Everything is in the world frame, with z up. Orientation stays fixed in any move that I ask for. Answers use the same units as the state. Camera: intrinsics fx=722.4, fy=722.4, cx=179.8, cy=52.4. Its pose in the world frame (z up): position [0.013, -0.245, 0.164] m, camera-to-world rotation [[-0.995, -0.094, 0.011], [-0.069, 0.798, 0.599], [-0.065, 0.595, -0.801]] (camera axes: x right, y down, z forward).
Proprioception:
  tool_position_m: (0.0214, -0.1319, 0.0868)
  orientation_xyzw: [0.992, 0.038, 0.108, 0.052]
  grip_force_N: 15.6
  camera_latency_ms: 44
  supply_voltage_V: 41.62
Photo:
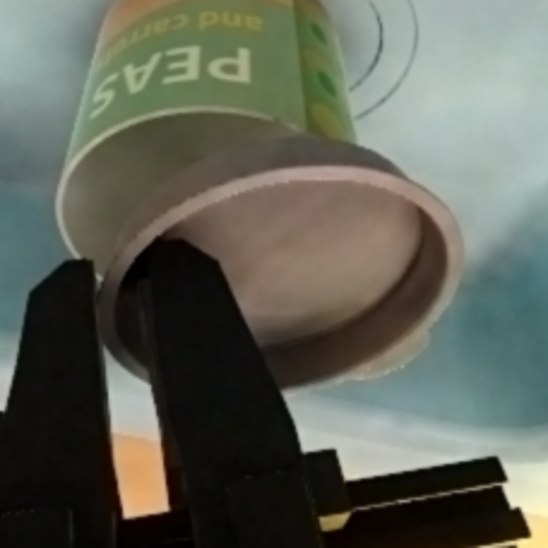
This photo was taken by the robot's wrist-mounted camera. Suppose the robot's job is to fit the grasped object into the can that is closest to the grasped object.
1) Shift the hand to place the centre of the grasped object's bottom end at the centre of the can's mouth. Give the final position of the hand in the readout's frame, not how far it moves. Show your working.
Now at (0.0214, -0.1319, 0.0868)
Move by (0.0112, 0.0028, -0.0078)
x: 0.0214 + 0.0112 = 0.0326
y: -0.1319 + 0.0028 = -0.1291
z: 0.0868 - 0.0078 = 0.0790
Answer: (0.0326, -0.1291, 0.0790)
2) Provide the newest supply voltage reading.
41.62 V
